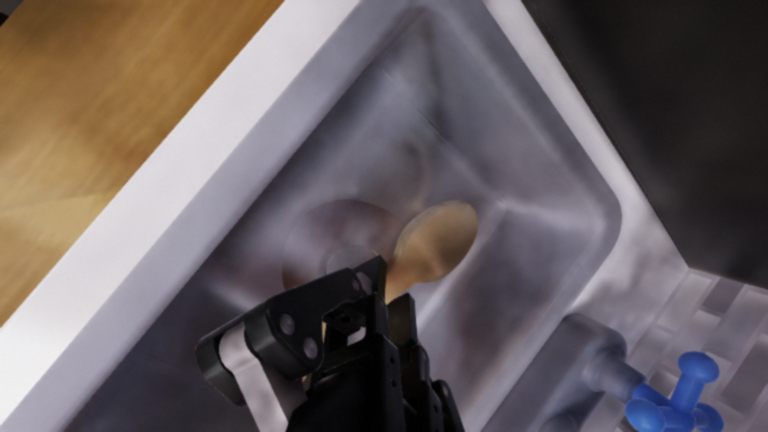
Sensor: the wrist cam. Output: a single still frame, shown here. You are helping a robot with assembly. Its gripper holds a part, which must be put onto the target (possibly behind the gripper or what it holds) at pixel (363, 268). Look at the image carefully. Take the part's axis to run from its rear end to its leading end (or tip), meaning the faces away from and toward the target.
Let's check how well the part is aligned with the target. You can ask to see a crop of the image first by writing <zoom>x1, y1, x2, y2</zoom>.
<zoom>170, 92, 510, 432</zoom>
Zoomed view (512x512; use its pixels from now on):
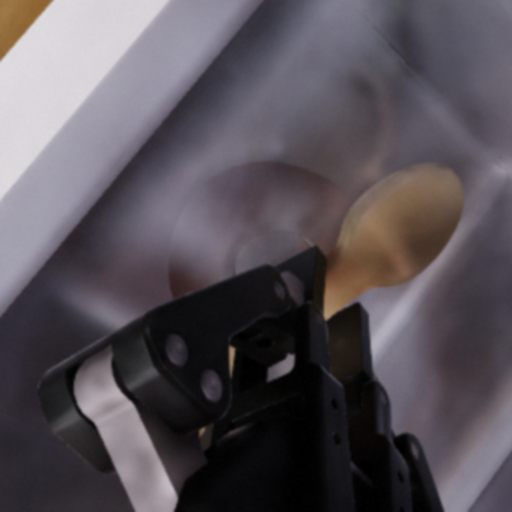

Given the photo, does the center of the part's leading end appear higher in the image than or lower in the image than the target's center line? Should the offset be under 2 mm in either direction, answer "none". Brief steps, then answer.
Leading end at [303, 293], target at [290, 265]
Gap along the axis ≈ 20.4 mm
Pushed straight on, it lands at [289, 275]
Its miss has a component of 9.4 px toward the bottom of the picture
Scale that way ≈ 2.15 px/mm
Offset = 9.4 / 2.15 = 4.4 mm
Answer: Lower

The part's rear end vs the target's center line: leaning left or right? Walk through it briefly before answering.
Leading end at [303, 293]
10 mm back along its center line: [310, 304]
If it were straight, that would be at [311, 304]
The difference has a component of 0.7 px left
At about 2.52 px/mm, that's 0.7 / 2.52 = 0.3 mm
Its rear end leans asin(0.3 / 10) = 2° that way, so its leading end points right
Answer: Left

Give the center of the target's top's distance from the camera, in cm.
21.1 cm

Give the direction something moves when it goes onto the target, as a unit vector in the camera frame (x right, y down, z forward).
[-0.34, -0.19, 0.92]
